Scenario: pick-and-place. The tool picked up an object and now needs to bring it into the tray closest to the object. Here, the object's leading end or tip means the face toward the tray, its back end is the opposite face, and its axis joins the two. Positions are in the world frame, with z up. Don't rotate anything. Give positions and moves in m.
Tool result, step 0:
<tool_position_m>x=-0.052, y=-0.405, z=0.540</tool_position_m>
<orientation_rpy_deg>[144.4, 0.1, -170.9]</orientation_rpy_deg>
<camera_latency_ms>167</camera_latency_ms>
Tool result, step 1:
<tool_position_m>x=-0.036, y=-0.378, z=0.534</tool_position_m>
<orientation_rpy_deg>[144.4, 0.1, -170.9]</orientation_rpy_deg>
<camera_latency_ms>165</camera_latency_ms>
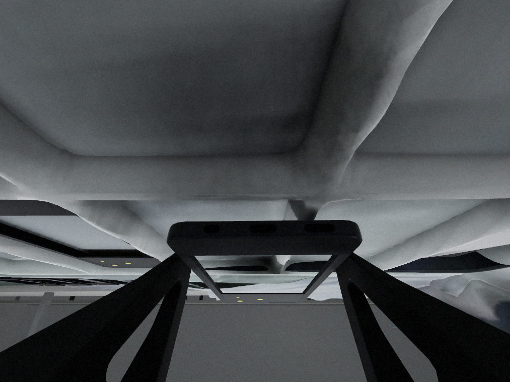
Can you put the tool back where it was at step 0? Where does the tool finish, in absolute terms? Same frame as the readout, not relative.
x=-0.052, y=-0.405, z=0.540
